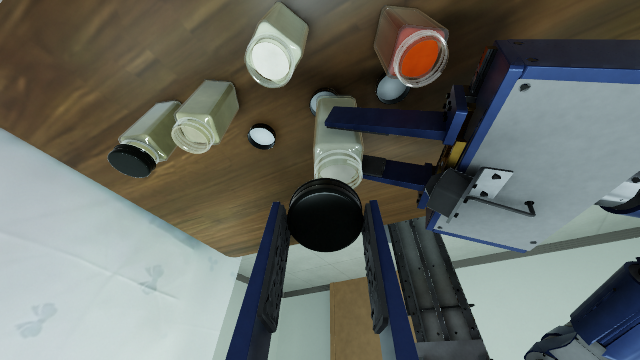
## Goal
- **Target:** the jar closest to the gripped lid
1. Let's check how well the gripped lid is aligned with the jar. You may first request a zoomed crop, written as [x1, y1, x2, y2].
[200, 70, 410, 280]
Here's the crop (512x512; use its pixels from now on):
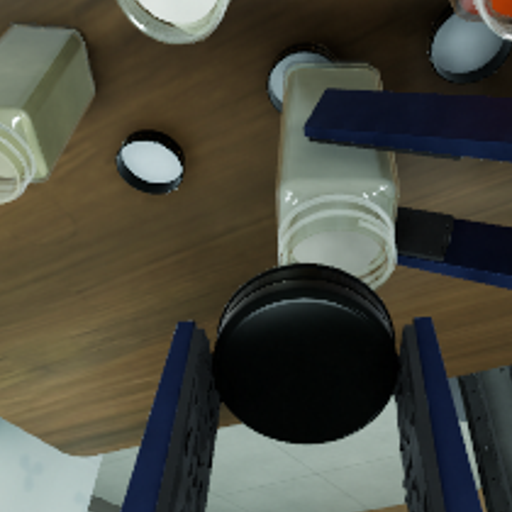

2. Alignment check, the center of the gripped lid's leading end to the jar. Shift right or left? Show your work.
Leading end at (305, 342), jar at (337, 268)
Gap along the axis ≈ 42.6 mm
Pushed straight on, it lands at (306, 220)
Its miss has a component of 30.1 px left
Scale that way ≈ 3.31 px/mm
Offset = 30.1 / 3.31 = 9.1 mm
Answer: Right

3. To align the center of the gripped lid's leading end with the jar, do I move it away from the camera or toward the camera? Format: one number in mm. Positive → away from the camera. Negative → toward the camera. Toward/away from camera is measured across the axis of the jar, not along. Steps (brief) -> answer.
Leading end at (305, 342), jar at (337, 268)
Gap along the axis ≈ 42.6 mm
Pushed straight on, it lands at (306, 220)
Its miss has a component of 48.3 px toward the camera
Scale that way ≈ 2.36 px/mm
Offset = 48.3 / 2.36 = 20.5 mm
Answer: +20.5

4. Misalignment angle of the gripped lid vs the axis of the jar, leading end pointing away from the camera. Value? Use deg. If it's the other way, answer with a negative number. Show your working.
If it were straight, the gripped lid would be seen about 55° from end-on
It's seen about 32° from end-on
Its rear end leans 55 - 32 = 23° toward the camera, so its leading end points away from the camera
Answer: +23
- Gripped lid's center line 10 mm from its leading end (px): (304, 367)
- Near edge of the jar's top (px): (337, 226)
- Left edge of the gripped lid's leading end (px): (217, 344)
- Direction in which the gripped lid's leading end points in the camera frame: [0.04, -0.41, 0.91]
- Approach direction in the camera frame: [0.02, -0.73, 0.68]
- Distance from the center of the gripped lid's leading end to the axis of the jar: 22.4 mm
